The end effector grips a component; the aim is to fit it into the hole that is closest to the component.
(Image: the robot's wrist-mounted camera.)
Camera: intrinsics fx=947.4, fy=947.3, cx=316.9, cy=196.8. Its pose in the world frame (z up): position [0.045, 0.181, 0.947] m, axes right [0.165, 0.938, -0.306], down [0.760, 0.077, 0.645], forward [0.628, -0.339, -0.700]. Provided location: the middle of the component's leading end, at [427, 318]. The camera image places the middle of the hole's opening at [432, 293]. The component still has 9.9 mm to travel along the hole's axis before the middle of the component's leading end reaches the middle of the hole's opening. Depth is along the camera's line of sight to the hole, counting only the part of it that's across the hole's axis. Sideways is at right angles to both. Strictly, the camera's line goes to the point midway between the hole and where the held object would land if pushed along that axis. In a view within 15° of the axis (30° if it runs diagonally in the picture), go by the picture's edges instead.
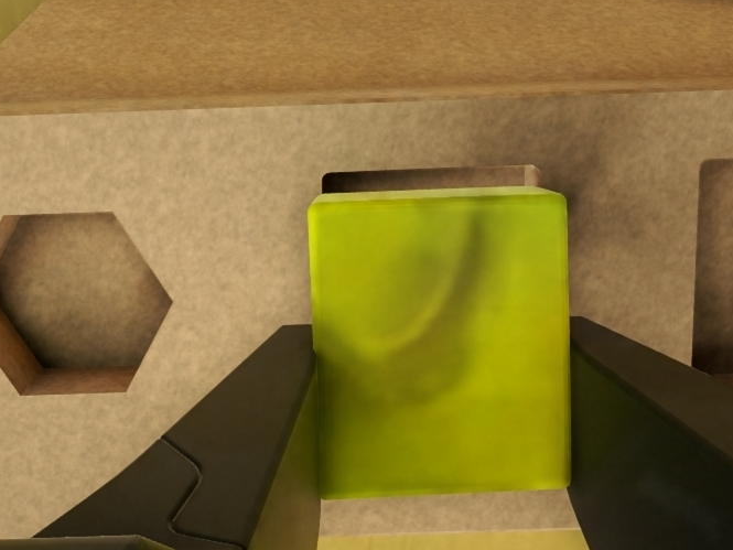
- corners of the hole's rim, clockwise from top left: [319, 171], [542, 164], [541, 408], [328, 415]
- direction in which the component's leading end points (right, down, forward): [0.00, -0.10, 1.00]
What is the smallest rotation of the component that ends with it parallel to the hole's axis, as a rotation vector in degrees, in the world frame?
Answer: [1, 4, -1]
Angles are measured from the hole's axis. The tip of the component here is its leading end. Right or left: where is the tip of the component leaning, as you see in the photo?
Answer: left
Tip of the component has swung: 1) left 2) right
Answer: 1
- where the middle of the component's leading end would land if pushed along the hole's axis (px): [419, 296]
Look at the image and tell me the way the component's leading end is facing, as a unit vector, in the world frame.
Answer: [0.55, -0.35, -0.76]
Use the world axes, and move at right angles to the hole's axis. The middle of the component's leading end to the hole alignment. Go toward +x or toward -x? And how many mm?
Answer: 0.1 mm -x
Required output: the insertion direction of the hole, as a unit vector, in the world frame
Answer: [0.49, -0.34, -0.80]
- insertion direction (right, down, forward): [0.01, -0.17, 0.98]
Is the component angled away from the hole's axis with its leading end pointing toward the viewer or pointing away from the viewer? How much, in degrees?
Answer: 4 deg away
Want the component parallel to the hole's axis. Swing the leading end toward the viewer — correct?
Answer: yes
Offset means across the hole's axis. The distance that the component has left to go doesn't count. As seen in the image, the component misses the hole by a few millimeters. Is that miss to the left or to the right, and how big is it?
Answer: To the left, 1.7 mm
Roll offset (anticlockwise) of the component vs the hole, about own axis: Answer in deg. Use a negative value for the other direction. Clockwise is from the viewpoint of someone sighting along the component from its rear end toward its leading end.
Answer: 0
